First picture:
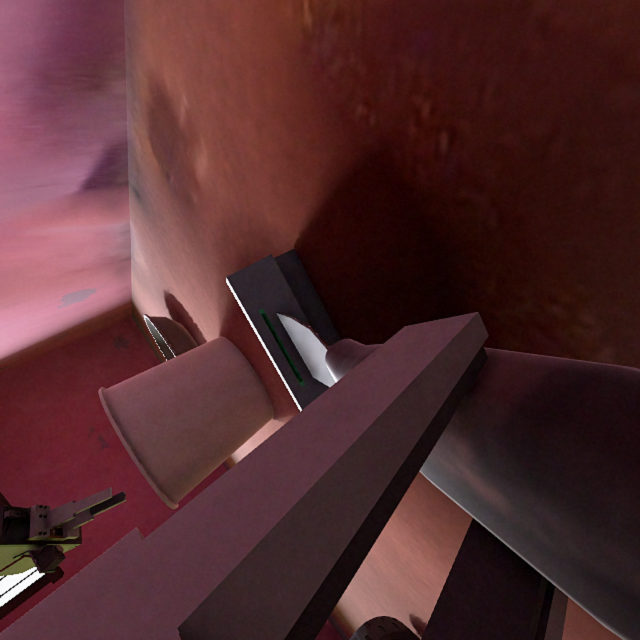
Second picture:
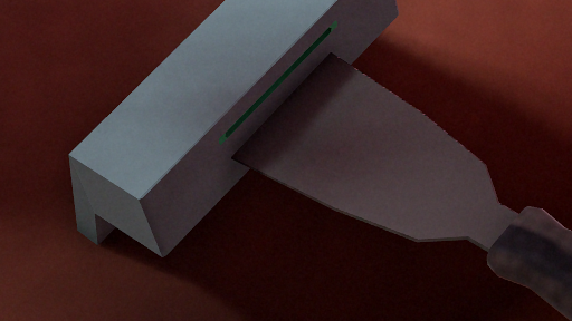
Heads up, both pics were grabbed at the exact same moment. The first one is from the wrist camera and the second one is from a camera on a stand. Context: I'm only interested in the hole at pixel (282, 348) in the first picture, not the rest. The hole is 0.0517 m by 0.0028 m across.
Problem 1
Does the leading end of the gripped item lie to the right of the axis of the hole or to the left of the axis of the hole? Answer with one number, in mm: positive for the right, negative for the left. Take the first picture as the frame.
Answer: 8.4

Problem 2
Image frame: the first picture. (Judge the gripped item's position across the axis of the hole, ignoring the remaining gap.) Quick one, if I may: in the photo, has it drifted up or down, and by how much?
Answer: Up, 1.7 mm

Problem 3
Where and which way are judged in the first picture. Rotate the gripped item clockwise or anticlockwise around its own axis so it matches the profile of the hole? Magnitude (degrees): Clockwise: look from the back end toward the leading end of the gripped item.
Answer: clockwise, 1 degree

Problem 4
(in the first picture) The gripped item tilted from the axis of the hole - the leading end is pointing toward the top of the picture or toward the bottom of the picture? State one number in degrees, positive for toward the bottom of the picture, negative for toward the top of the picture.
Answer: 0

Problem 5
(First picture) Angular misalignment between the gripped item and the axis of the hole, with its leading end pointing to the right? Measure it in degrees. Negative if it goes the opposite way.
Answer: 0

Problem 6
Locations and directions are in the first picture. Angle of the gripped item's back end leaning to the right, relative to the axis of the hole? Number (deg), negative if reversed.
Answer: 0

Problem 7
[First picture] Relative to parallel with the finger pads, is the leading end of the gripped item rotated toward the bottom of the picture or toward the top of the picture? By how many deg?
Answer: 0 degrees
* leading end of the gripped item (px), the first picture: (295, 345)
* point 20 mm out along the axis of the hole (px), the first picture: (288, 352)
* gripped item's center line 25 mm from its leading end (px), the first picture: (304, 349)
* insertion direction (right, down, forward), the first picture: [-0.28, -0.03, 0.96]
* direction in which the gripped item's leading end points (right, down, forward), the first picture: [-0.28, -0.02, 0.96]
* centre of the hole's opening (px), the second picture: (278, 81)
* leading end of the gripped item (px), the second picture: (281, 104)
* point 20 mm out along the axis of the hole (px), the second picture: (326, 109)
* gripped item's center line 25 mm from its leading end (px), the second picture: (341, 139)
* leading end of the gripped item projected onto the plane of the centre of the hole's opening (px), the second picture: (278, 102)
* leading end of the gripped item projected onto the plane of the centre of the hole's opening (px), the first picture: (295, 345)
